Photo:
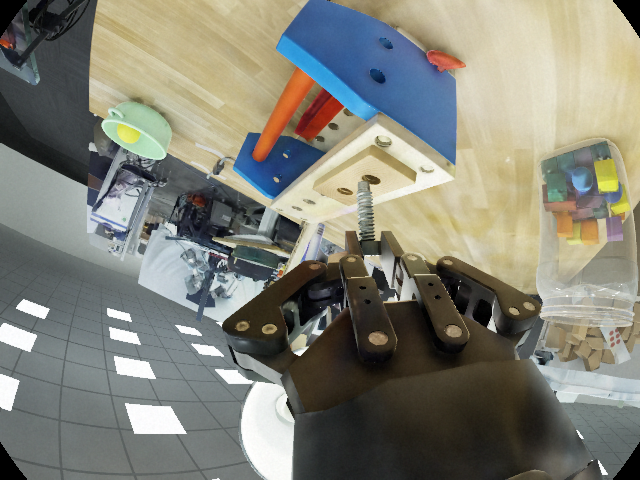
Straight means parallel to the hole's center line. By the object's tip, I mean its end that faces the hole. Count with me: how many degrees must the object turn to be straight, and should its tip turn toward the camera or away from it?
8 degrees, away from the camera.
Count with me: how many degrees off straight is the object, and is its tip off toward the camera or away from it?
8 degrees, toward the camera.
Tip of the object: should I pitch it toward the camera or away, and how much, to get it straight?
Away, 8°
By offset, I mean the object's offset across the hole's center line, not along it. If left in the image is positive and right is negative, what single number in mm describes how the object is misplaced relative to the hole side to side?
+5.0 mm
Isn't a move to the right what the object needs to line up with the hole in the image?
Yes
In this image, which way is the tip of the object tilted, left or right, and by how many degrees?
Left, 18 degrees
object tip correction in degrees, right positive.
18
